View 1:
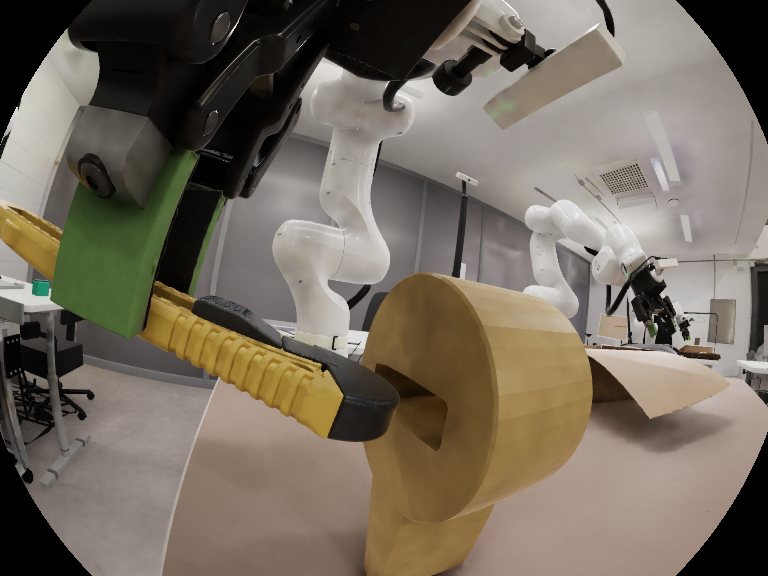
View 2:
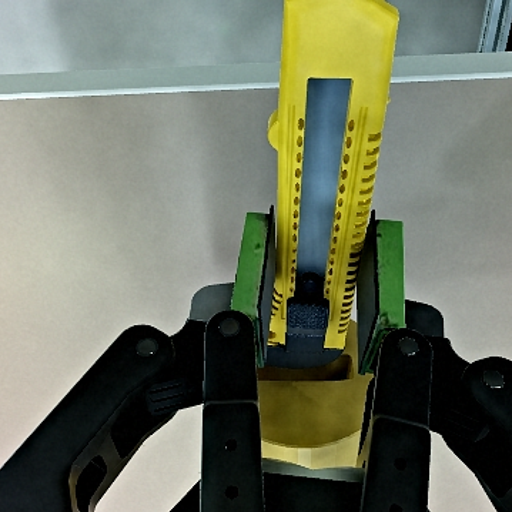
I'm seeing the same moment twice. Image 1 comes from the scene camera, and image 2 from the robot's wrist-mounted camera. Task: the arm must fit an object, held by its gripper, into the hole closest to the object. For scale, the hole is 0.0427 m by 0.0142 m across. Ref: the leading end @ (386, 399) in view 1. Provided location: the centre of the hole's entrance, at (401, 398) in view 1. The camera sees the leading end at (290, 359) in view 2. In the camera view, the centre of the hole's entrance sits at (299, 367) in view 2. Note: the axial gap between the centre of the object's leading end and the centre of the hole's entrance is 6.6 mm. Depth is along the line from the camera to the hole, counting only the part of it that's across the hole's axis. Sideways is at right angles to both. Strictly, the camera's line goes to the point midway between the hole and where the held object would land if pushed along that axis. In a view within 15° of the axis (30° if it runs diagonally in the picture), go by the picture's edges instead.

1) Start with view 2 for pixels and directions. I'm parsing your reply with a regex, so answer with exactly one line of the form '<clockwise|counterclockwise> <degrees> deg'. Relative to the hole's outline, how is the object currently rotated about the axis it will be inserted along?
clockwise 4 deg
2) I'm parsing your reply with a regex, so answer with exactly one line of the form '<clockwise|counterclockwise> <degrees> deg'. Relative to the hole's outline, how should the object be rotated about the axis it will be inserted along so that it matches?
counterclockwise 4 deg
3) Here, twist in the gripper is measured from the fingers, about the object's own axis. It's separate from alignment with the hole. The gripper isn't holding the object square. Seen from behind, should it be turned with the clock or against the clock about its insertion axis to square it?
It should be turned with the clock.
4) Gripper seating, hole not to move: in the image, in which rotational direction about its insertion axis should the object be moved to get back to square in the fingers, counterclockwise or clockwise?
Clockwise
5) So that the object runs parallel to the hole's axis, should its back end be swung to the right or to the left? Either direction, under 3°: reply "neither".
neither
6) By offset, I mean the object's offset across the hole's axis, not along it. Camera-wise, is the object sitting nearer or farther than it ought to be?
nearer
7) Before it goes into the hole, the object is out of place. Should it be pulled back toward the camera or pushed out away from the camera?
Pushed out
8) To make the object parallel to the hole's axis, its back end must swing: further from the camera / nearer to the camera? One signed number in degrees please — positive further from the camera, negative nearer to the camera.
+14
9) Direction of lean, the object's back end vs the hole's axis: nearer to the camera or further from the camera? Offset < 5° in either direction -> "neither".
Nearer
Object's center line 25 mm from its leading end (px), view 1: (294, 373)
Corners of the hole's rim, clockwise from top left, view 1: (376, 359), (449, 399), (438, 455), (371, 397)
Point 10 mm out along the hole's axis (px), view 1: (368, 399)
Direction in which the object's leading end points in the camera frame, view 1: [0.85, 0.38, 0.36]
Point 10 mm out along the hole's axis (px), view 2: (300, 350)
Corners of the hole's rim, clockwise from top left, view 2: (247, 354), (351, 353), (355, 381), (246, 381)
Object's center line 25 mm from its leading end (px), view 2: (291, 327)
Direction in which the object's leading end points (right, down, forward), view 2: [0.03, 0.60, 0.80]
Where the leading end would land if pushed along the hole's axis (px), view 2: (290, 369)
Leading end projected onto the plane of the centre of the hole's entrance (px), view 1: (408, 399)
